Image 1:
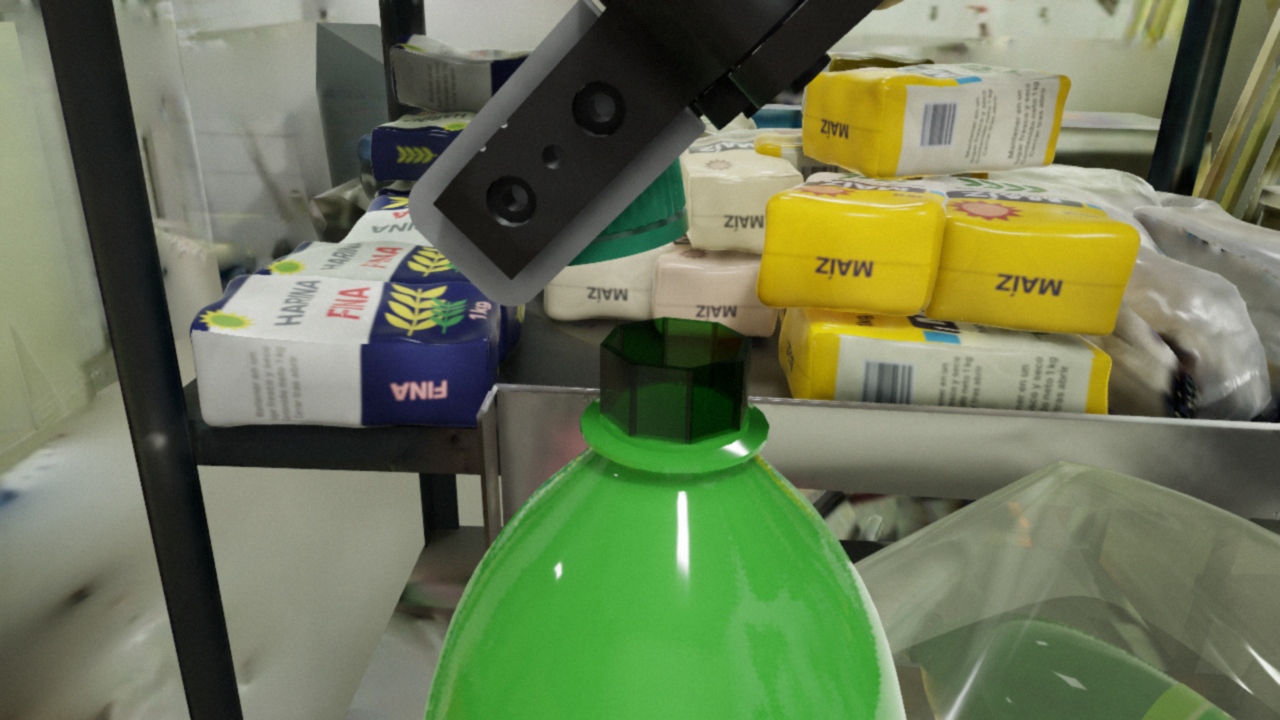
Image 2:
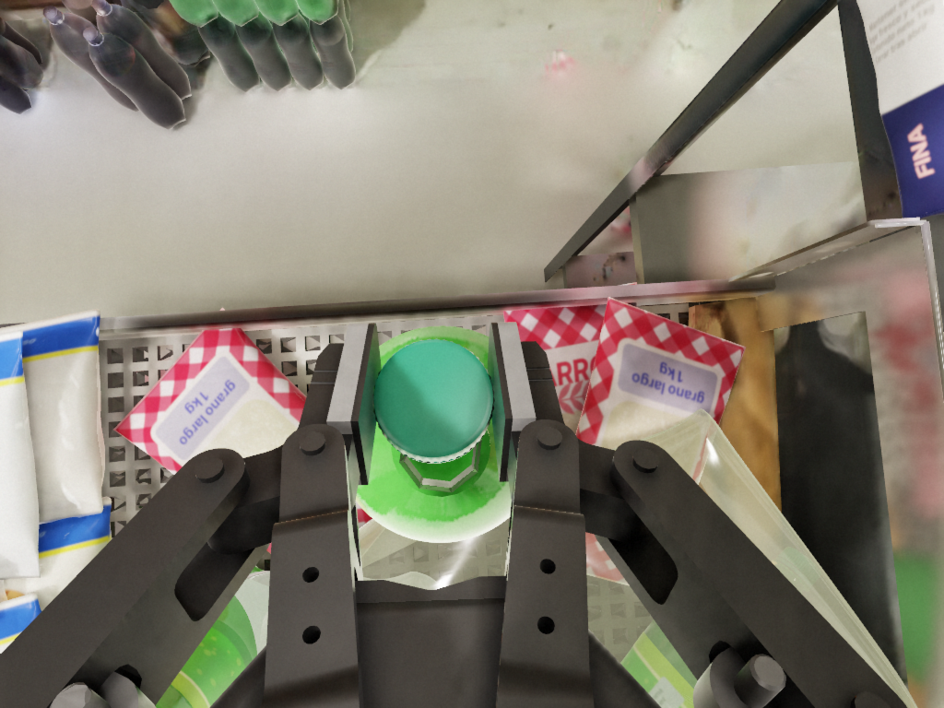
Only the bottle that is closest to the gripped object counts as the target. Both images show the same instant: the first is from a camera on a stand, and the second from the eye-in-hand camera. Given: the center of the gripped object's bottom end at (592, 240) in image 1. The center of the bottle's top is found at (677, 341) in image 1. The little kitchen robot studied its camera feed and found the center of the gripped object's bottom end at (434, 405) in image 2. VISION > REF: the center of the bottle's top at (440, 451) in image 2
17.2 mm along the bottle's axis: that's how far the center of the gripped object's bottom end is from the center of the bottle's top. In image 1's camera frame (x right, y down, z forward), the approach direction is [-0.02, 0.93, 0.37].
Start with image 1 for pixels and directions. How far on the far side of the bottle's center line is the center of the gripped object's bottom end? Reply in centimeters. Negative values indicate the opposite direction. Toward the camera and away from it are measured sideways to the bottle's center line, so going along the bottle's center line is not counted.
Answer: 0.01
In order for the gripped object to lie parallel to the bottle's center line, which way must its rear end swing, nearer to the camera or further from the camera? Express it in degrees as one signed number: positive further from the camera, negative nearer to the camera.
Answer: -1
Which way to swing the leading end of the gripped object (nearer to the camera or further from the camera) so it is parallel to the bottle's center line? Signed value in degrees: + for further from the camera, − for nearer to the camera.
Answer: 1
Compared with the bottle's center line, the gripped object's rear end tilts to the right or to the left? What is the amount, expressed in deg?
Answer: Left, 9 degrees
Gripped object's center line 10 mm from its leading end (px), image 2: (434, 400)
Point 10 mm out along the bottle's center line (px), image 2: (440, 454)
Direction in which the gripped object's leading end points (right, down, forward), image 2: [-0.05, 0.23, 0.97]
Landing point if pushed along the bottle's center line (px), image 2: (435, 404)
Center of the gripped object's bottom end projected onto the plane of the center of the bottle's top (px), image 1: (592, 340)
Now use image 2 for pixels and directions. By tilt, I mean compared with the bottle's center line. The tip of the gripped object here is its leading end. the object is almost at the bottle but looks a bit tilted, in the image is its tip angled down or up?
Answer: its tip is angled down.
